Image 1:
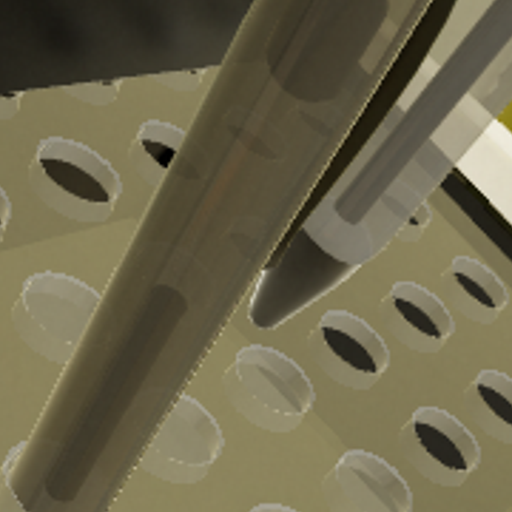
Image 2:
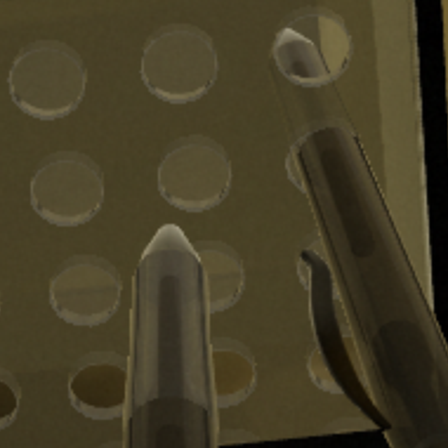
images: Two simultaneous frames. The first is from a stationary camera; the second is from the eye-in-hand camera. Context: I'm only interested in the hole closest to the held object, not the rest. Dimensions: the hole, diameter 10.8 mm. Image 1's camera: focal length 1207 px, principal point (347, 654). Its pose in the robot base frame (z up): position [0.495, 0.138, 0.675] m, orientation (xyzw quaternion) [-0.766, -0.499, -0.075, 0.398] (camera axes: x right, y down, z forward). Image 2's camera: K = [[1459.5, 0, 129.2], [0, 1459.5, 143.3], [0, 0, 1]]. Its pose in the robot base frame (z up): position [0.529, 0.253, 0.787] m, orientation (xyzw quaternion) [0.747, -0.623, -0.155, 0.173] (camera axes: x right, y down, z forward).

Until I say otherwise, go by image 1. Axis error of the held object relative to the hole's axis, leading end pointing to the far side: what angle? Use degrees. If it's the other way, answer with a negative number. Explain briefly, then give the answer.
If it were straight, the held object would be seen about 57° from end-on
It's seen about 55° from end-on
Its back end leans 57 - 55 = 2° to the near side, so its leading end points to the far side
Final answer: 2

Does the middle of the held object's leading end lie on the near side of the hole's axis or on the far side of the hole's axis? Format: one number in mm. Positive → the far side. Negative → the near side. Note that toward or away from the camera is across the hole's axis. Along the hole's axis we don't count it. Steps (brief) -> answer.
Image 1: leading end at (258, 320), hole at (178, 426)
Image 2: leading end at (170, 233), hole at (194, 178)
Let g be the gap along the axis, d the offset away from image 1's camera, and s the offset to the right in image 1
s ≈ 1.3 mm
In image 1 it looks 14.8 mm out along the axis: 0.78 g + 0.63 d = 14.8
In image 2 it looks -4.0 mm across the axis (right is positive): -0.9 d - 0.43 s = -4.0
Solving: g = 15.9 mm, d = 3.8 mm
Final answer: 3.8

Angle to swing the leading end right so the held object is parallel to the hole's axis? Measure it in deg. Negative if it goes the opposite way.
5
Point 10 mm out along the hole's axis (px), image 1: (215, 367)
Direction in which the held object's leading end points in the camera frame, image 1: [-0.57, 0.46, 0.68]
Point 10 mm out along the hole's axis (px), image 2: (196, 209)
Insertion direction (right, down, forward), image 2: [0.02, -0.45, 0.89]
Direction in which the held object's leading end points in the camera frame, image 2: [0.02, -0.36, 0.93]
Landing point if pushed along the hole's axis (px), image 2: (169, 182)
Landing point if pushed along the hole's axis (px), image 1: (198, 415)

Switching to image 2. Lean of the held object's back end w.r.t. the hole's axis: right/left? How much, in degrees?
0°
